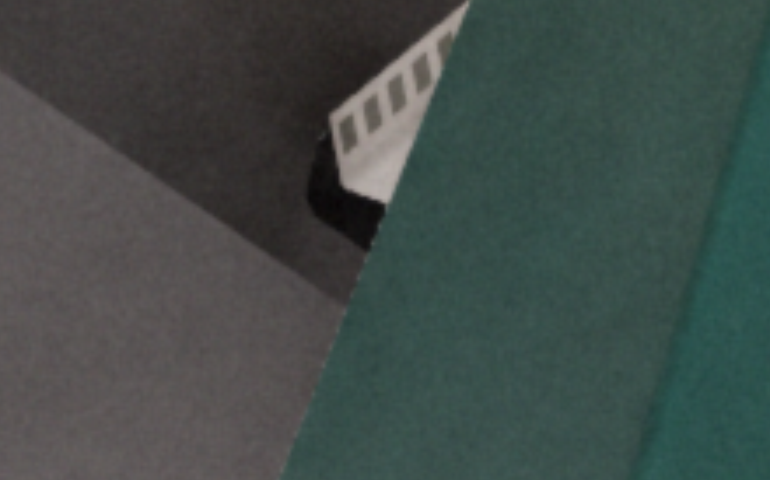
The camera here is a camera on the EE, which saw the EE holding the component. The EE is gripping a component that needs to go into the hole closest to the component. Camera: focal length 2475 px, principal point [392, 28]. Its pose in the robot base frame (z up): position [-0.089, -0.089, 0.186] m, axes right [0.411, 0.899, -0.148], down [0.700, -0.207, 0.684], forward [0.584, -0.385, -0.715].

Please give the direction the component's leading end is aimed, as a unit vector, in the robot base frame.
[0.42, -0.90, 0.10]

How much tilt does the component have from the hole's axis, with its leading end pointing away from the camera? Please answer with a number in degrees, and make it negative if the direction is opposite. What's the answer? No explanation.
-5

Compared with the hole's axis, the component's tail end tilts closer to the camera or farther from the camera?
Farther

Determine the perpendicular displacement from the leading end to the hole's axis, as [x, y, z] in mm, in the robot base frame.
[1.0, 0.5, 1.3]

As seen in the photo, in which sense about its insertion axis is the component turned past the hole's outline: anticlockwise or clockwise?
anticlockwise

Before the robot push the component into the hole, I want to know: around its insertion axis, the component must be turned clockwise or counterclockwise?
Clockwise

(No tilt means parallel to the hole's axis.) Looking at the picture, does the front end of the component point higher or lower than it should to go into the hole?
lower

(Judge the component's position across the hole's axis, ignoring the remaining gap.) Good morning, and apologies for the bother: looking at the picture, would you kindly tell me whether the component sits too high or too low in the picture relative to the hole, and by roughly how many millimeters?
Too high, by 1.6 mm

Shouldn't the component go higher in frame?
No

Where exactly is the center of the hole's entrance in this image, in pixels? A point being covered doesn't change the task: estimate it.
[390, 218]

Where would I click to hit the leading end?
[396, 178]

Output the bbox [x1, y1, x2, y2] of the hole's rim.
[301, 120, 473, 315]

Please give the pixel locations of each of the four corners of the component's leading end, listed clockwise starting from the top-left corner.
[318, 111], [455, 165], [472, 245], [333, 193]

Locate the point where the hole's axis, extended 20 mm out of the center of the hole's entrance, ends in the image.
[641, 49]

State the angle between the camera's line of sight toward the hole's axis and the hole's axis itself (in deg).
51

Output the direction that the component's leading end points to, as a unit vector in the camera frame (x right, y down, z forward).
[-0.65, 0.55, 0.52]

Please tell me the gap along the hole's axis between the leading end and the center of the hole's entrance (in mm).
1.5

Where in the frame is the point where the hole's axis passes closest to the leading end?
[408, 206]

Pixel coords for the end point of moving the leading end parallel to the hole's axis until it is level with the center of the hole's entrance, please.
[378, 191]
